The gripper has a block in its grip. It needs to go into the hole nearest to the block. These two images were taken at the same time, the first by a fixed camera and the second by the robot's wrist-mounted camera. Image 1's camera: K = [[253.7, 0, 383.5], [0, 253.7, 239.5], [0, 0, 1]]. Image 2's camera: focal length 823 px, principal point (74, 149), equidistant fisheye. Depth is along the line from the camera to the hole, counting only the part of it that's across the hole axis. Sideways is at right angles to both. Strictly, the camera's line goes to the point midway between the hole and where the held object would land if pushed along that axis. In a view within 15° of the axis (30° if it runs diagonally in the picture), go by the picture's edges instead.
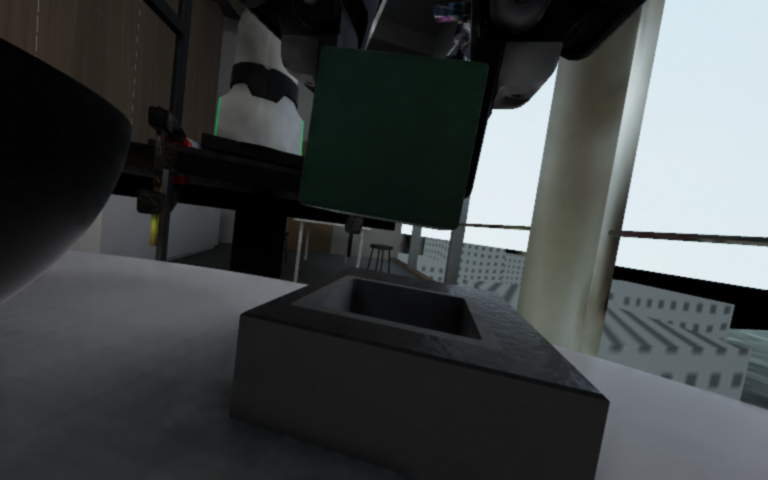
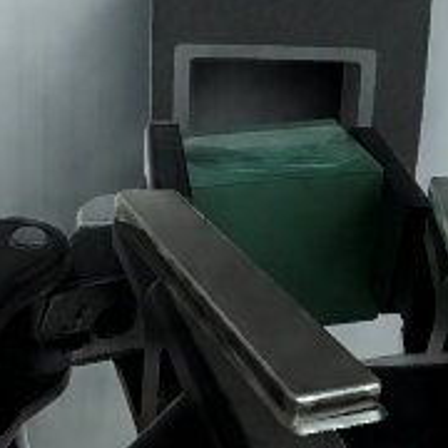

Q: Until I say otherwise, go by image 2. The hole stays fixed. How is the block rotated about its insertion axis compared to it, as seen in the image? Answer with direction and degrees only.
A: counterclockwise 5 degrees
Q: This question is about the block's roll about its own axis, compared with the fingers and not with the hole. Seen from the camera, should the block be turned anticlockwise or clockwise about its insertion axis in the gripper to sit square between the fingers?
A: Clockwise
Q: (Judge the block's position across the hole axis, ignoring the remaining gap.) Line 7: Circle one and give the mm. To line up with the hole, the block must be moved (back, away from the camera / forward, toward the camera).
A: Forward, toward the camera, 2.7 mm
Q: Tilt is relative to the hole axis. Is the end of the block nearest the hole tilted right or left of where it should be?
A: left
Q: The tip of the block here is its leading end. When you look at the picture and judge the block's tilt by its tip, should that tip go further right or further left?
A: The tip should go further right.
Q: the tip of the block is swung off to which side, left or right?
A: left
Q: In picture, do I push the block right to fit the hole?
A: Yes
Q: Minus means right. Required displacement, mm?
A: -10.1 mm
